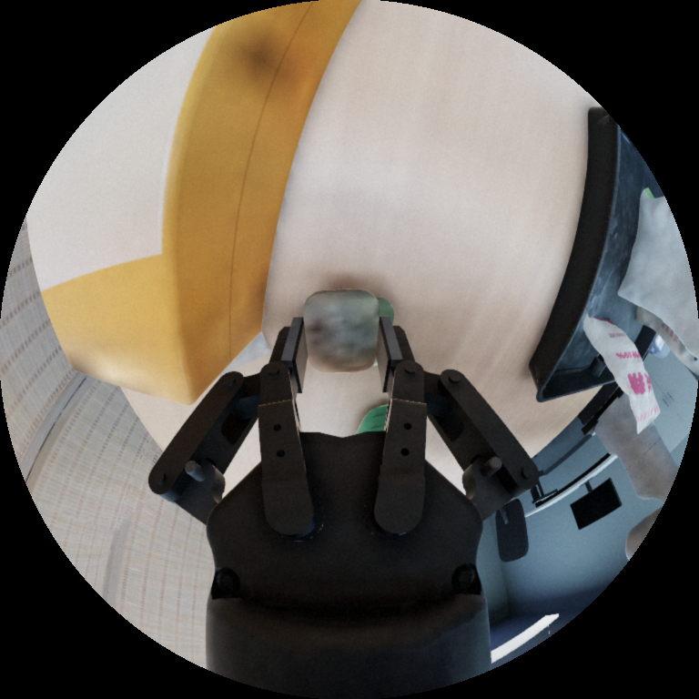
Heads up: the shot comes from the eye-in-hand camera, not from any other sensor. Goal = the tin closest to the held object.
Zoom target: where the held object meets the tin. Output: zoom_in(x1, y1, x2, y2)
zoom_in(230, 210, 420, 400)
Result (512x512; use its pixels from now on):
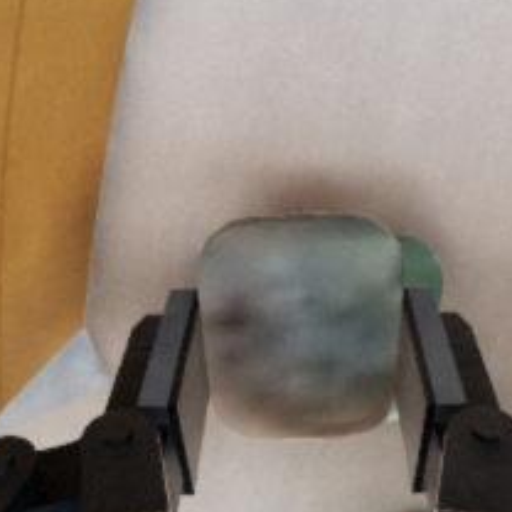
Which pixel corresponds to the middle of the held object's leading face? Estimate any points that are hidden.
(300,332)
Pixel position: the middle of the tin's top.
(360,342)
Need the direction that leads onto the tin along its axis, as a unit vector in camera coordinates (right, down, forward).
[-0.04, -0.62, 0.79]
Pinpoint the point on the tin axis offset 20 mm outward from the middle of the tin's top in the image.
(368,394)
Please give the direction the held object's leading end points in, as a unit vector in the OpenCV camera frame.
[-0.03, -0.61, 0.79]
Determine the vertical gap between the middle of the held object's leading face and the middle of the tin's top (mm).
20.6
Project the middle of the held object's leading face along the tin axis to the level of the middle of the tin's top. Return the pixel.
(299,281)
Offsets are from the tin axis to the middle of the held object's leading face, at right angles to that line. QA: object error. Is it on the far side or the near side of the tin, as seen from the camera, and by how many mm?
Near side, 18.5 mm
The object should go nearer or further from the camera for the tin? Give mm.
Further, 18.5 mm.
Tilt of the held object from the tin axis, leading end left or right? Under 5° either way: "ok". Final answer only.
ok
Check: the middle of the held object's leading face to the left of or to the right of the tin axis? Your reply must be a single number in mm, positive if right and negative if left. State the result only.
-12.8
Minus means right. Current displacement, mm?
12.8 mm
